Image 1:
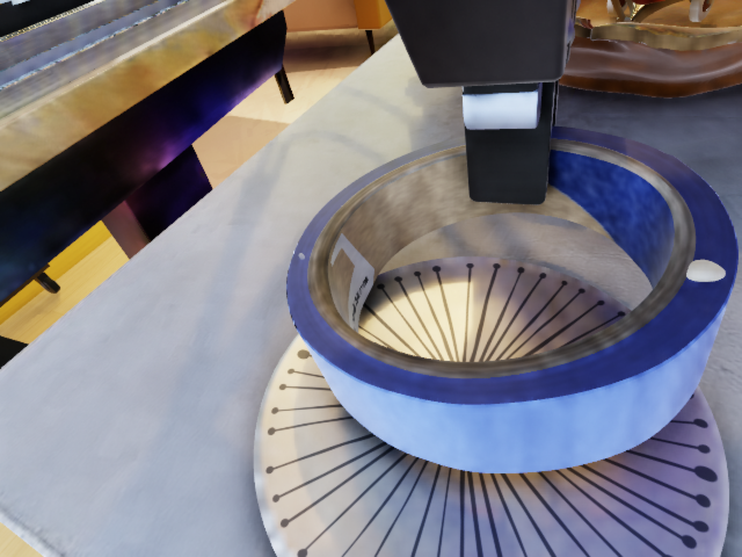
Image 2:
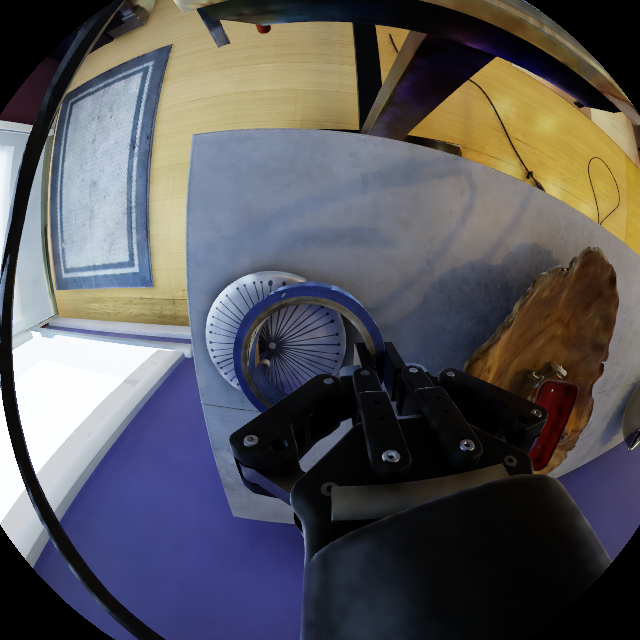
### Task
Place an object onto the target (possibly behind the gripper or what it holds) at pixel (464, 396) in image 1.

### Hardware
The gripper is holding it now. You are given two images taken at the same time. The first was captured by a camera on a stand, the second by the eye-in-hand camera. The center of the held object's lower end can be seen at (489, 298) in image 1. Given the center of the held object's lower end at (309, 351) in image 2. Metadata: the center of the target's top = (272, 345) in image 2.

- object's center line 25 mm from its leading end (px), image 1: (479, 222)
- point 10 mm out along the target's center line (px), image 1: (462, 372)
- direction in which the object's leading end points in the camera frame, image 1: [0.27, 0.72, 0.64]
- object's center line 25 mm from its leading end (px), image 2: (308, 366)
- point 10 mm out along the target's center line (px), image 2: (270, 352)
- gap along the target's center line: 6.9 mm
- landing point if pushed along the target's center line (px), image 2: (310, 346)
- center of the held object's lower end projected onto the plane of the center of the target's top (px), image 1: (489, 315)
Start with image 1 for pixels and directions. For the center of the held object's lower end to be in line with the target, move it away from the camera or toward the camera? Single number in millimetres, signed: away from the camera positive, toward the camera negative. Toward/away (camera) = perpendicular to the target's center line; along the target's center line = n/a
-25.9
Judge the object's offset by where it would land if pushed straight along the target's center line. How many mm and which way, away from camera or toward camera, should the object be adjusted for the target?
25.9 mm toward the camera.
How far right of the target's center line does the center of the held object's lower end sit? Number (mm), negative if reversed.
6.5
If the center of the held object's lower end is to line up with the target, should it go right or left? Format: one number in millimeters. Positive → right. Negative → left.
-6.5
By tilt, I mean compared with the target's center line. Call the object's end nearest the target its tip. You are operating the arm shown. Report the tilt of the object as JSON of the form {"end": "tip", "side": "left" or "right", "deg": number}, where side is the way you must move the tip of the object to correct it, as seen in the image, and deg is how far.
{"end": "tip", "side": "left", "deg": 6}
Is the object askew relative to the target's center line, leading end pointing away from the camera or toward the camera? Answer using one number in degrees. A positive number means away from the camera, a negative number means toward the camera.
-1
